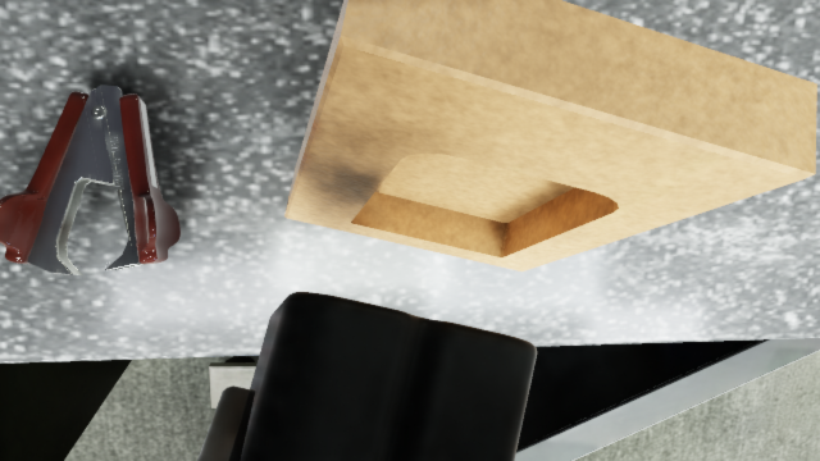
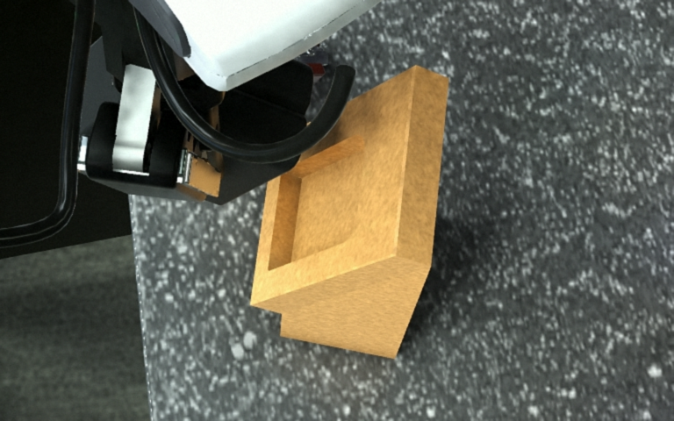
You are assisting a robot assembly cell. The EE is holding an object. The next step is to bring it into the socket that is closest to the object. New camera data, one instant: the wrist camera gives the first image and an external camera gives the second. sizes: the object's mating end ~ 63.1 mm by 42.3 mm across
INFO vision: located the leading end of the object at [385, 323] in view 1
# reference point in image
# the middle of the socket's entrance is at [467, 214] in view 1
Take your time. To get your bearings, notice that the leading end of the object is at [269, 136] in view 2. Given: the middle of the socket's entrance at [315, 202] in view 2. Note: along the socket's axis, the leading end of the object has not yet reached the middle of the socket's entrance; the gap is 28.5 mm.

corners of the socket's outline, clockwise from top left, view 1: [412, 144], [636, 203], [501, 258], [350, 223]
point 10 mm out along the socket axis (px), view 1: [461, 257]
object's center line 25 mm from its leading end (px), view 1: [358, 455]
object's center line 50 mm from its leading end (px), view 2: [148, 93]
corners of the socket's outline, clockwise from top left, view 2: [281, 171], [367, 128], [354, 238], [267, 271]
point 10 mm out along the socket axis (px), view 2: [293, 195]
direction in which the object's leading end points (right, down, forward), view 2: [0.84, 0.29, 0.45]
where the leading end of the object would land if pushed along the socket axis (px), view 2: [332, 158]
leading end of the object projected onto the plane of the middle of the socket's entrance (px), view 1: [409, 187]
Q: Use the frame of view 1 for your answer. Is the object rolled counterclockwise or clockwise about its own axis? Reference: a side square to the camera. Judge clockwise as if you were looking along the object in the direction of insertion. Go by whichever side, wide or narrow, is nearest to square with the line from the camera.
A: clockwise
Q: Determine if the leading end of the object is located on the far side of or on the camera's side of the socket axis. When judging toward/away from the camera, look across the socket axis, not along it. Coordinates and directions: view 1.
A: camera's side
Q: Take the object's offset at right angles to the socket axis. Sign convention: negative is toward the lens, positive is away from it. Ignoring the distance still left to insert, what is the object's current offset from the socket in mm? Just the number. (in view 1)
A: -13
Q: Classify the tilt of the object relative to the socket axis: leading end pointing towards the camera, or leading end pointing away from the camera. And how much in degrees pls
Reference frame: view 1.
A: towards, 0.7°
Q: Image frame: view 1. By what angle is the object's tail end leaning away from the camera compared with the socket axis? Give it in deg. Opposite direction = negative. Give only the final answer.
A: 0.7
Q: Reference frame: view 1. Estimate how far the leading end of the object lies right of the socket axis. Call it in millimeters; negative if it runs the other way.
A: -13
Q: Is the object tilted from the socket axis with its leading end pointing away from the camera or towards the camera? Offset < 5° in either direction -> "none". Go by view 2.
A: none
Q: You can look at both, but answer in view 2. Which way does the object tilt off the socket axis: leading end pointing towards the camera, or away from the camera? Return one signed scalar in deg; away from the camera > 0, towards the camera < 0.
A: -1.5
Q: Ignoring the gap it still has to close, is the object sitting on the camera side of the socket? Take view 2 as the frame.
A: Yes
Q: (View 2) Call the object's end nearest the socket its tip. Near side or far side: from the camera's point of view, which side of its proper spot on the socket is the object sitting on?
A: Near side
